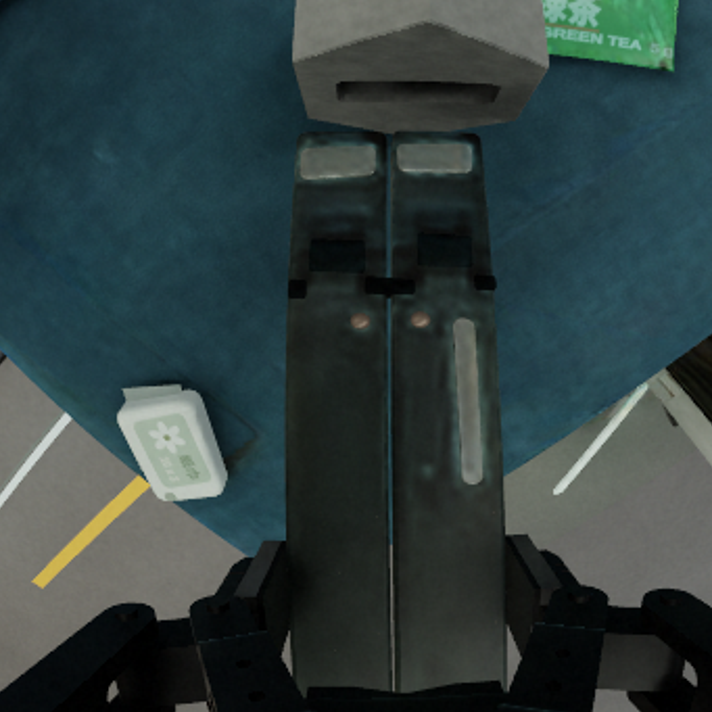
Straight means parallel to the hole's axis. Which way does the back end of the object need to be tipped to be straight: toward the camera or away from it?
The back end needs to be tipped away from the camera.

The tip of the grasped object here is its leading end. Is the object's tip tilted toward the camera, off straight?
No.

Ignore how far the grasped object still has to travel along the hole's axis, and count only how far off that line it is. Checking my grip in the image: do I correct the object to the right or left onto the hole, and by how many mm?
Right, 10.0 mm

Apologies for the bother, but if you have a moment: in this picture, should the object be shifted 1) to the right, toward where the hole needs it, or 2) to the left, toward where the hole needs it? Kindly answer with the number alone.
1

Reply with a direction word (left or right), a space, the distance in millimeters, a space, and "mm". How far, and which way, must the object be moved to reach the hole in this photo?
right 10.0 mm

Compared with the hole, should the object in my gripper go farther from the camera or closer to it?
It should go farther from the camera.

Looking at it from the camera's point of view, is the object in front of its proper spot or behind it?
front
